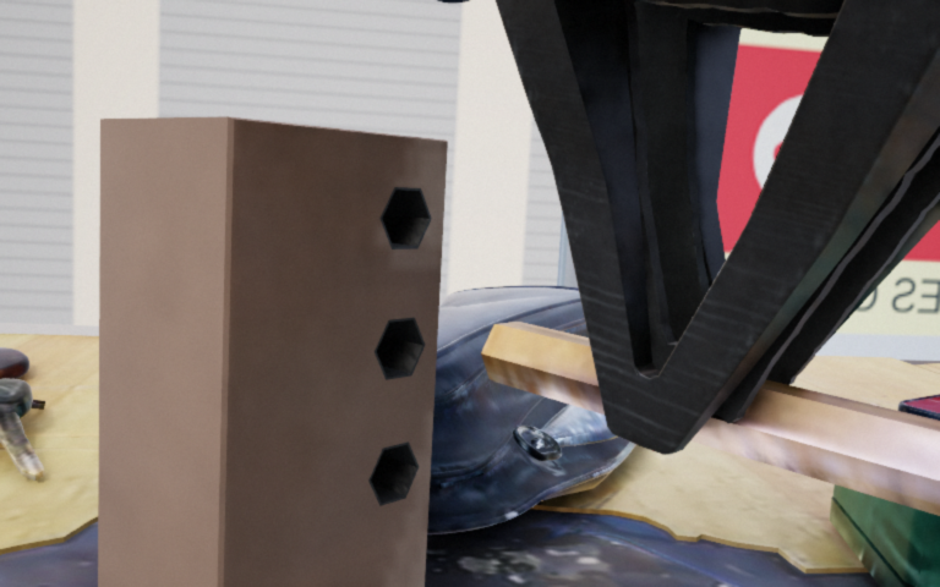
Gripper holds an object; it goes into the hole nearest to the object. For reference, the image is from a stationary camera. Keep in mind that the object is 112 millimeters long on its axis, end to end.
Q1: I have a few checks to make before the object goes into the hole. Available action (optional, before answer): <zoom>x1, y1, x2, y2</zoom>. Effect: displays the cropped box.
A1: <zoom>290, 180, 670, 560</zoom>
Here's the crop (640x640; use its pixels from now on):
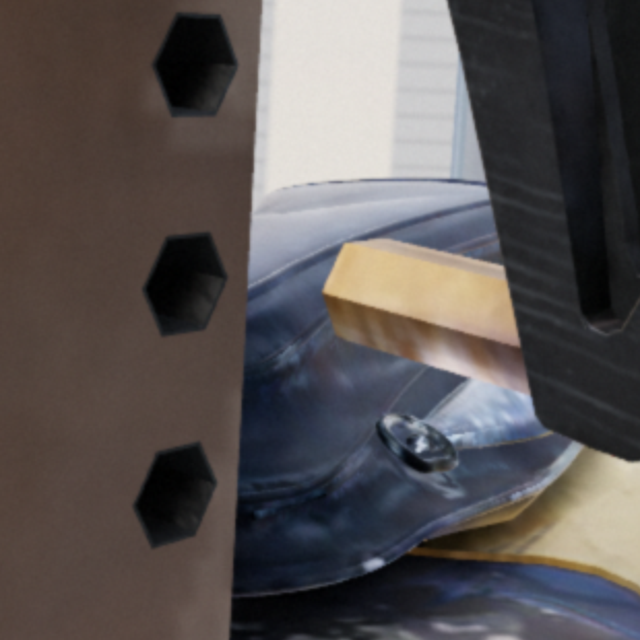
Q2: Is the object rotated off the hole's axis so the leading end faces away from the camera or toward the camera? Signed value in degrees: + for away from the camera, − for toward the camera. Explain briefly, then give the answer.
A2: If it were straight, the object would be seen about 51° from end-on
It's seen about 51° from end-on
Its tail end leans 51 - 51 = 0°
Answer: 0
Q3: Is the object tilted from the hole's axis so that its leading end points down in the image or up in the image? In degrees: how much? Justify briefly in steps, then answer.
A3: Leading end at (351, 285)
10 mm back along its center line: (430, 305)
If it were straight, that would be at (430, 302)
The difference has a component of 3.5 px down in the image
At about 10.39 px/mm, that's 3.5 / 10.39 = 0.3 mm
Its tail end leans asin(0.3 / 10) = 2° that way, so its leading end points up in the image
Answer: Up, 2 degrees
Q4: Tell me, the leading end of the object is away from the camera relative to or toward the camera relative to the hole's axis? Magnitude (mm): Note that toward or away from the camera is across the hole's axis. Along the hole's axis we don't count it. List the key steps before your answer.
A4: Leading end at (351, 285), hole at (186, 283)
Gap along the axis ≈ 24.5 mm
Pushed straight in, it lands at (185, 248)
Its miss has a component of 8.9 px toward the camera
Scale that way ≈ 6.41 px/mm
Offset = 8.9 / 6.41 = 1.4 mm
Answer: Toward, 1.4 mm
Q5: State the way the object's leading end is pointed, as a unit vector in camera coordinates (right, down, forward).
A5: [-0.73, -0.16, 0.66]
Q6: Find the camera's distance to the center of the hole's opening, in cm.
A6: 16.8 cm
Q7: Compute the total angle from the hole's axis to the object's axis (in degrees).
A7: 2 degrees
